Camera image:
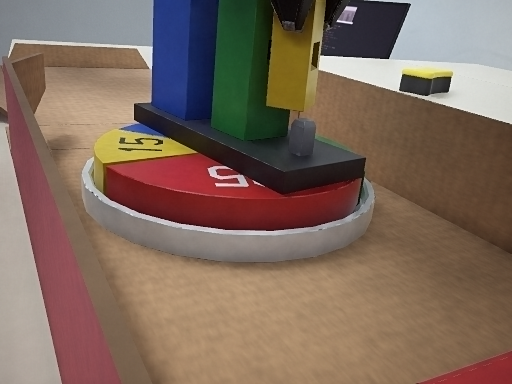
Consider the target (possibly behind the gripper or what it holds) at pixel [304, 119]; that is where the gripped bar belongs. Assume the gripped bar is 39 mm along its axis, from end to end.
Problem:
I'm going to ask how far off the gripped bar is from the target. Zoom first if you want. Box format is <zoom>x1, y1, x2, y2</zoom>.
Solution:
<zoom>210, 30, 340, 160</zoom>
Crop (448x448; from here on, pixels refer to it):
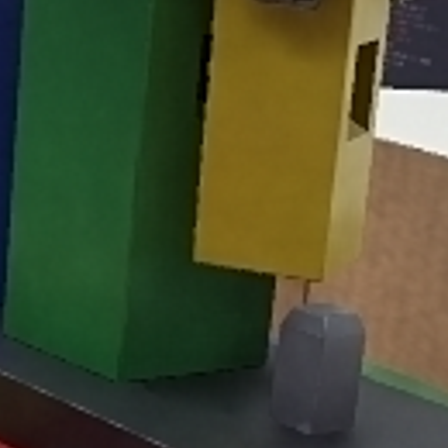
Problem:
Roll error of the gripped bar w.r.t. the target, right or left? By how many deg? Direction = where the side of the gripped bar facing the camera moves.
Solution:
30° right
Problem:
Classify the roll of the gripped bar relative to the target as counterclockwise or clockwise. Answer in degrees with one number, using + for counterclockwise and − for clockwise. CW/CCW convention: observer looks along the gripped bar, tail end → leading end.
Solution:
+30
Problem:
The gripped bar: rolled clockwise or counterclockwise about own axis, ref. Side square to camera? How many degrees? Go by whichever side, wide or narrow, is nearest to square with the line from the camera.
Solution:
17° clockwise
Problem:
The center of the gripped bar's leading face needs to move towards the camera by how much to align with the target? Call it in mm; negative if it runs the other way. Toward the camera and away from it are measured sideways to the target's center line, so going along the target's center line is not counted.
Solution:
+7.8
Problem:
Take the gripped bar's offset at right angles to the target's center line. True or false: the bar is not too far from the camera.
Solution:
False
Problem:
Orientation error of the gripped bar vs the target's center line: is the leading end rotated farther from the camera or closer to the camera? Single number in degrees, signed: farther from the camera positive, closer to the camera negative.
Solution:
+2
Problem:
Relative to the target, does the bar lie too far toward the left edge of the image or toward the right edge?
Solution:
It lies too far toward the left edge.
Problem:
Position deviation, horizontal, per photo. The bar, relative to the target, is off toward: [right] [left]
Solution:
Left
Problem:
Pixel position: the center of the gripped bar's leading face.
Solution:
(277, 260)
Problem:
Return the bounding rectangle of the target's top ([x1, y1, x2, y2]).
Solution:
[285, 300, 366, 317]
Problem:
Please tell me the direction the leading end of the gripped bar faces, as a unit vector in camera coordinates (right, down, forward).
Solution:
[-0.07, 0.92, 0.38]
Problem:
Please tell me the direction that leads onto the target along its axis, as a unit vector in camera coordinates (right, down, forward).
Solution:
[-0.09, 0.93, 0.35]
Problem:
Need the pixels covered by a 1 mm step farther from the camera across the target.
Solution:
2.1
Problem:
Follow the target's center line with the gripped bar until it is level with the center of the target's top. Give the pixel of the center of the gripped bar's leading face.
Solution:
(274, 287)
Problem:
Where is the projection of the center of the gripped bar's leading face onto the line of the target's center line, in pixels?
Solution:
(329, 280)
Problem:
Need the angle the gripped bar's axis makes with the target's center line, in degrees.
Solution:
2
